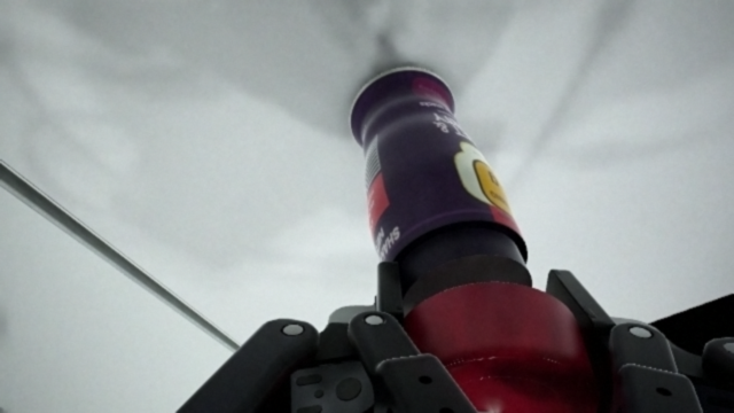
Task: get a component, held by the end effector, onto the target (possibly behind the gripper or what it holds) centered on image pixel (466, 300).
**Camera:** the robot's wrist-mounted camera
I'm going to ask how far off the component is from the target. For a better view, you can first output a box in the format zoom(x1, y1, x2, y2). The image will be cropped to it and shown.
zoom(290, 63, 640, 413)
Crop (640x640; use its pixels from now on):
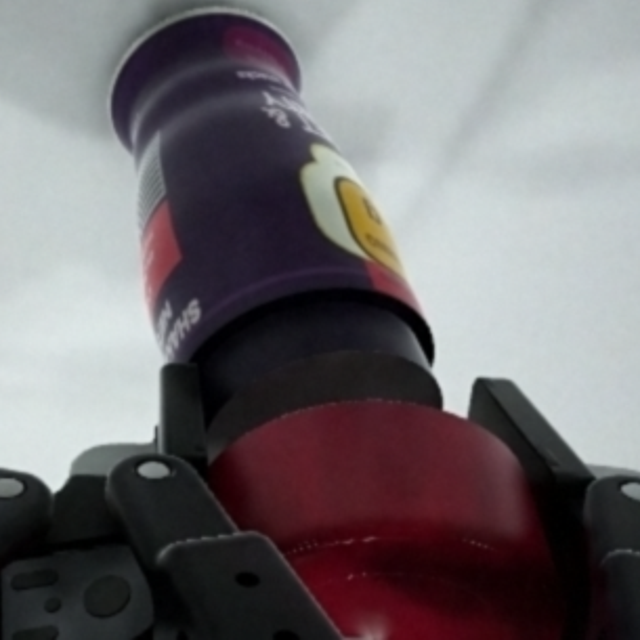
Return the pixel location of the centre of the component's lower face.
(355, 515)
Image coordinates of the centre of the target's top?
(323, 433)
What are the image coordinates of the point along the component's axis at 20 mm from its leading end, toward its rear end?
(376, 636)
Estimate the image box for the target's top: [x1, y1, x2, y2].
[204, 351, 441, 504]
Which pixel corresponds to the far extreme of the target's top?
(345, 495)
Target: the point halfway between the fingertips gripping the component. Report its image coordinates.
(329, 412)
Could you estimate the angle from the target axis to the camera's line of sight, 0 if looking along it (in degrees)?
56°
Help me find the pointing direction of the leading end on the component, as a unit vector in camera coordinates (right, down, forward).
[0.04, -0.61, 0.79]
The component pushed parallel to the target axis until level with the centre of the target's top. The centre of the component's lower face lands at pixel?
(319, 413)
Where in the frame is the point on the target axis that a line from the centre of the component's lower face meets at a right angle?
(358, 534)
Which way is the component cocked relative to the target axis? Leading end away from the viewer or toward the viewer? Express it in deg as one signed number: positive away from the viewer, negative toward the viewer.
8
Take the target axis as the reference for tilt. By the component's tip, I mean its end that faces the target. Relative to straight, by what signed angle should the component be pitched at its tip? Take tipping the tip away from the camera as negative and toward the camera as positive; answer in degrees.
+8°
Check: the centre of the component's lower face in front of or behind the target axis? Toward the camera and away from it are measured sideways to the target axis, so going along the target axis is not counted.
in front
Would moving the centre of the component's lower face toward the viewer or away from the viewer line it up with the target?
away
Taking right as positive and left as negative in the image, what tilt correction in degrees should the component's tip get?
-8°
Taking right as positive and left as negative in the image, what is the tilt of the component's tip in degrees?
8°
